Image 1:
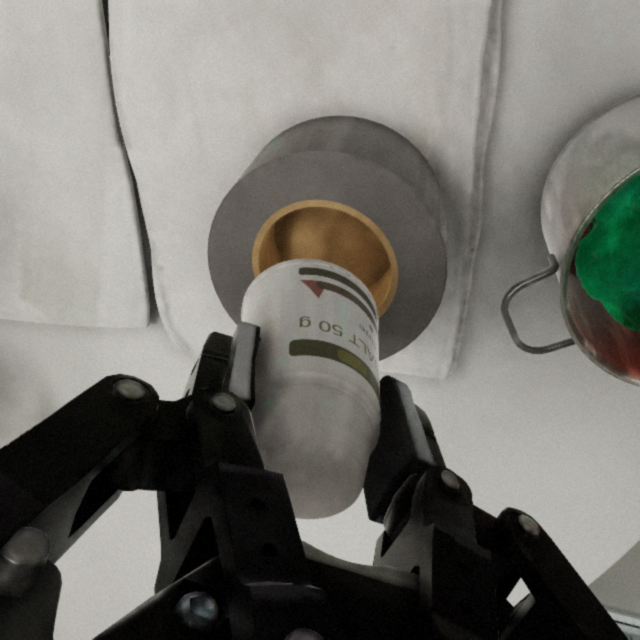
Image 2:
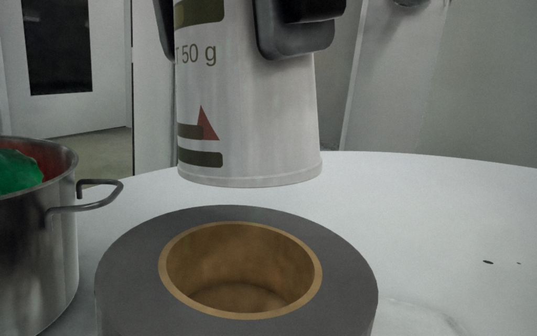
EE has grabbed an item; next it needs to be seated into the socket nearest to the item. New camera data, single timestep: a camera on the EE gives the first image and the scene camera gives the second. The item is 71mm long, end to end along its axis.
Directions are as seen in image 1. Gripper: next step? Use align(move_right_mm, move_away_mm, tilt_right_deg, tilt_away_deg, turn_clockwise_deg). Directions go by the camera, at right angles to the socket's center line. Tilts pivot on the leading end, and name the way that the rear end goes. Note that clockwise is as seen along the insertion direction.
align(-0.4, -0.9, -8, -1, 0)
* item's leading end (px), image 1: (310, 318)
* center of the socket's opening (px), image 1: (324, 271)
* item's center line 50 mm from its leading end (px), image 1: (305, 428)
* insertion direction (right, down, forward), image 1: [0.15, -0.52, 0.84]
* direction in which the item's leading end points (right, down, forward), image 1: [0.01, -0.57, 0.82]
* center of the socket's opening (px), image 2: (241, 260)
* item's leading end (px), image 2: (250, 168)
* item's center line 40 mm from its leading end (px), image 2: (247, 30)
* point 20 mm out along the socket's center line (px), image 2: (246, 205)
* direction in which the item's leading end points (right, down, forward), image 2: [0.01, 0.98, 0.22]
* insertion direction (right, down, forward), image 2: [-0.10, 0.94, 0.32]
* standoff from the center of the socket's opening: 32 mm
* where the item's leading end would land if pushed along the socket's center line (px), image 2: (242, 258)
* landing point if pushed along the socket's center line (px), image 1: (324, 273)
